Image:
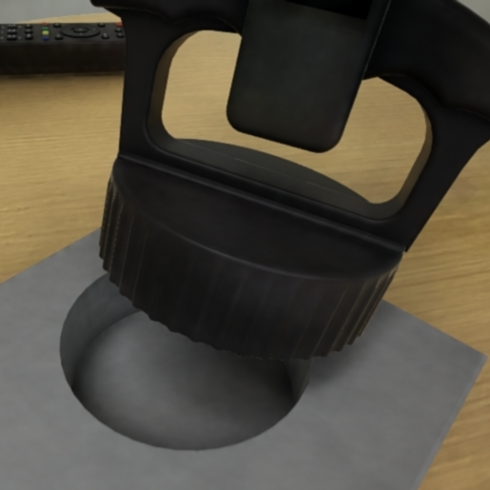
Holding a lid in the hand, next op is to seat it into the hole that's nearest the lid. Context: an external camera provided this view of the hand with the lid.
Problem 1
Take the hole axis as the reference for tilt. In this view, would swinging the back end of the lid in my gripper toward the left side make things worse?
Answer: No

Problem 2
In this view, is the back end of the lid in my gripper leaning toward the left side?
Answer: No

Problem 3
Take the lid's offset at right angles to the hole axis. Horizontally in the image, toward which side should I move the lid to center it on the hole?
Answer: The left.

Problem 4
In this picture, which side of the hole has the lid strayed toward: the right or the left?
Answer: It has strayed toward the right.

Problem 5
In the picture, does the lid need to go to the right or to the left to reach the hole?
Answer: It needs to go to the left.

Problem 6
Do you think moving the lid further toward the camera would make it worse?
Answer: No

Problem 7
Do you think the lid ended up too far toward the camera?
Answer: No

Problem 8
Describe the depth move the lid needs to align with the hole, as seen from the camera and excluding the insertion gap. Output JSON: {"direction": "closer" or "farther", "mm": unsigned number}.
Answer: {"direction": "closer", "mm": 4}

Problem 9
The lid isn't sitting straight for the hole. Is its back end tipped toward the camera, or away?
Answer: Away
